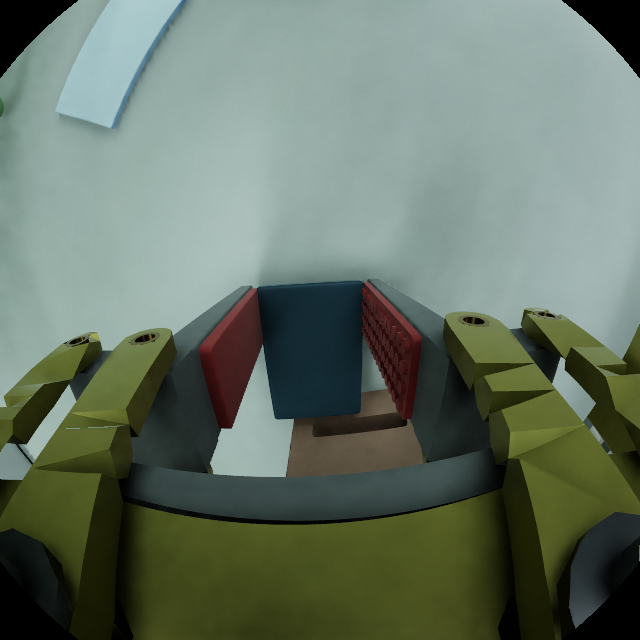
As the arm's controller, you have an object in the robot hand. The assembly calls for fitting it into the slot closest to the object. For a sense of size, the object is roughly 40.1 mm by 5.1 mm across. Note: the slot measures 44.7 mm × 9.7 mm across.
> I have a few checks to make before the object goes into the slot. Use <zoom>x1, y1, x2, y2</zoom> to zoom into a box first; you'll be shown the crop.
<zoom>180, 260, 480, 560</zoom>
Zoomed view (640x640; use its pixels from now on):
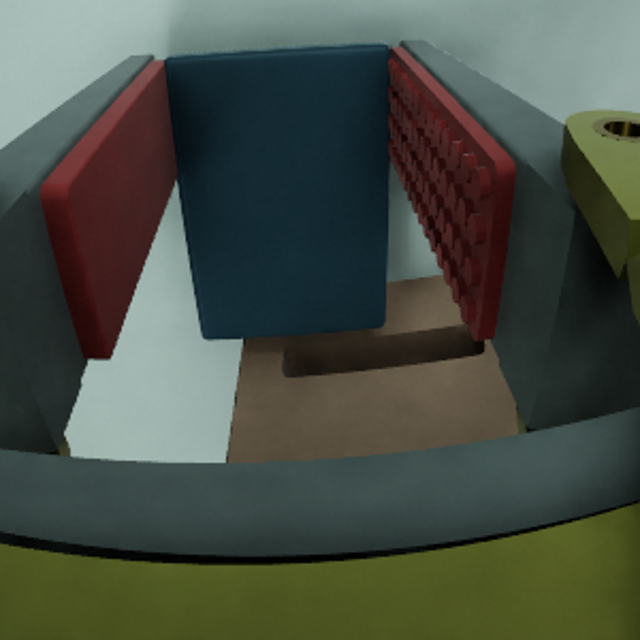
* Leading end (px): (293, 331)
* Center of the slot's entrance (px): (382, 351)
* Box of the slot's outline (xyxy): [281, 321, 487, 378]
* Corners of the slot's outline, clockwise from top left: (283, 345), (479, 321), (487, 353), (281, 378)
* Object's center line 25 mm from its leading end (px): (287, 234)
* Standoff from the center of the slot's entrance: 7 mm
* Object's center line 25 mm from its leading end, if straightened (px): (269, 244)
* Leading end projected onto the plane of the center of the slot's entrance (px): (299, 350)
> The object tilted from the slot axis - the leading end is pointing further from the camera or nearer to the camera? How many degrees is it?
6 deg nearer
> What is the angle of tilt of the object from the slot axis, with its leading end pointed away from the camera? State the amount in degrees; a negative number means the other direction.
-6
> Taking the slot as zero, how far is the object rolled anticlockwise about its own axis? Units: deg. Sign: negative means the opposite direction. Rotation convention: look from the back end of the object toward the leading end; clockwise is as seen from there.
7
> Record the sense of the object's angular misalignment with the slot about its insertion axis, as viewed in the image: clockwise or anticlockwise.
anticlockwise
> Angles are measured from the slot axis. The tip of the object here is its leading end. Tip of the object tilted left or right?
Left
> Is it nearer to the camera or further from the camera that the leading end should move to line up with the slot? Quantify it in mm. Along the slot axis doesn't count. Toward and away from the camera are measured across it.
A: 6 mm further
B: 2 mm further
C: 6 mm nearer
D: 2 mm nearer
C
